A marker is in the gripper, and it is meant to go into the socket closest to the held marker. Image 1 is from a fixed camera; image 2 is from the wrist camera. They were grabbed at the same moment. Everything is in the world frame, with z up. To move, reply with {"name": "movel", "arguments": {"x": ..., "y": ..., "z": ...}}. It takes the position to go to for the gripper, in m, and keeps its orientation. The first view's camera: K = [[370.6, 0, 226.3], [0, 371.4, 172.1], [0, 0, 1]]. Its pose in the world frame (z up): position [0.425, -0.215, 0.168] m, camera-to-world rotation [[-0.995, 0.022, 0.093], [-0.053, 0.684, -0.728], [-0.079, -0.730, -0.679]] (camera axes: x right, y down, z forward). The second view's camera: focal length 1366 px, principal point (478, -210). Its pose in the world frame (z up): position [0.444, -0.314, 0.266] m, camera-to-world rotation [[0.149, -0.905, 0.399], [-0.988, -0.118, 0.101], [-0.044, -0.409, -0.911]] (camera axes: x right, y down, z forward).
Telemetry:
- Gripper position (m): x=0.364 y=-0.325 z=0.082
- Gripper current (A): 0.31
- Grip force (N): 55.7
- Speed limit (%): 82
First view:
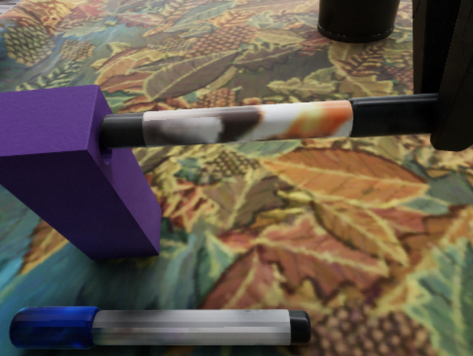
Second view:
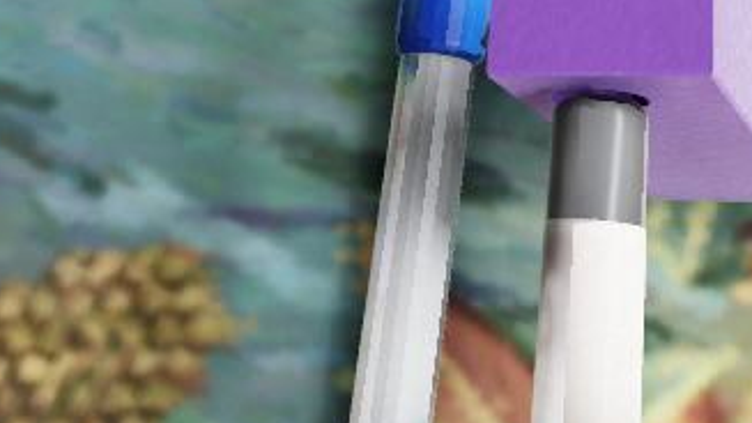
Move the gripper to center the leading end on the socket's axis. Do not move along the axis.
{"name": "movel", "arguments": {"x": 0.364, "y": -0.325, "z": 0.076}}

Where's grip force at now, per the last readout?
55.7 N
